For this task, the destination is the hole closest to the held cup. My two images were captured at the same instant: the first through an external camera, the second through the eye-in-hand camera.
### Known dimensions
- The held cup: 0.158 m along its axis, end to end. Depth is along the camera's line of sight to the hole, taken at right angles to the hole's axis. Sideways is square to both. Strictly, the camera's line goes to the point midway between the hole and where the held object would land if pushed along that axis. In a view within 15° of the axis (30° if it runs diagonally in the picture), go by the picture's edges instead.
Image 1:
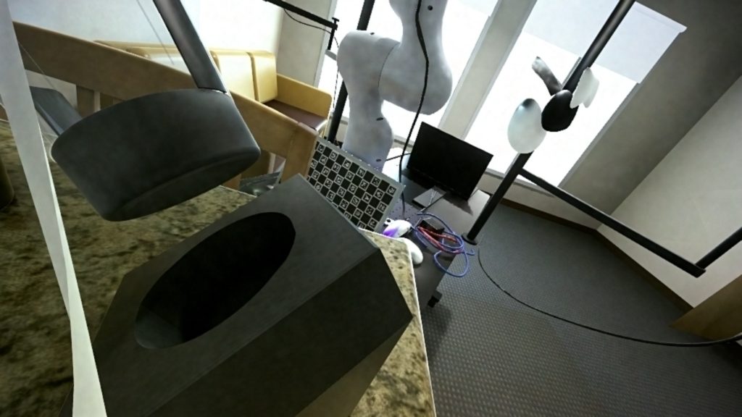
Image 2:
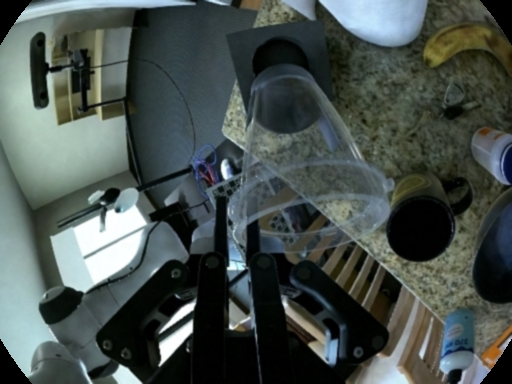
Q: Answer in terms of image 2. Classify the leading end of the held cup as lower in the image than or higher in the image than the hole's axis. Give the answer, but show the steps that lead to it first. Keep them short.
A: Leading end at [284, 92], hole at [283, 65]
Gap along the axis ≈ 29.9 mm
Pushed straight in, it lands at [281, 89]
Its miss has a component of 23.3 px toward the bottom of the picture
Scale that way ≈ 0.78 px/mm
Offset = 23.3 / 0.78 = 29.9 mm
=> lower
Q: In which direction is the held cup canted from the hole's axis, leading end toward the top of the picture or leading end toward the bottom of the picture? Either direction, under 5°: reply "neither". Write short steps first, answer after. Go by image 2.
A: Leading end at [284, 92]
50 mm back along its center line: [291, 119]
If it were straight, that would be at [290, 99]
The difference has a component of 20.8 px toward the bottom of the picture
At about 1.06 px/mm, that's 20.8 / 1.06 = 19.6 mm
Its rear end leans asin(19.6 / 50) = 23° that way, so its leading end points toward the top of the picture
=> up
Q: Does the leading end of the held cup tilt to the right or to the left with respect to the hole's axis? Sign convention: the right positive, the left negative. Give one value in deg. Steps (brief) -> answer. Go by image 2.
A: Leading end at [284, 92]
50 mm back along its center line: [291, 119]
If it were straight, that would be at [290, 99]
The difference has a component of 2.3 px to the right
At about 1.1 px/mm, that's 2.3 / 1.1 = 2.1 mm
Its rear end leans asin(2.1 / 50) = 2° that way, so its leading end points to the left
=> -2
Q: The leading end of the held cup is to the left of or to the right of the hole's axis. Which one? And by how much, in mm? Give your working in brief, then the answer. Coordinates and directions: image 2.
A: Leading end at [284, 92], hole at [283, 65]
Gap along the axis ≈ 29.9 mm
Pushed straight in, it lands at [281, 89]
Its miss has a component of 2.1 px to the left
Scale that way ≈ 0.82 px/mm
Offset = 2.1 / 0.82 = 2.6 mm
=> left, 2.6 mm
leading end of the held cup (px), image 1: [195, 186]
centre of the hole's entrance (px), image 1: [219, 265]
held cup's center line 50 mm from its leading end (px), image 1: [132, 92]
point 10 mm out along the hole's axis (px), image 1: [204, 251]
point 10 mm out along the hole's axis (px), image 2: [285, 65]
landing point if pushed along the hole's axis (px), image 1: [233, 229]
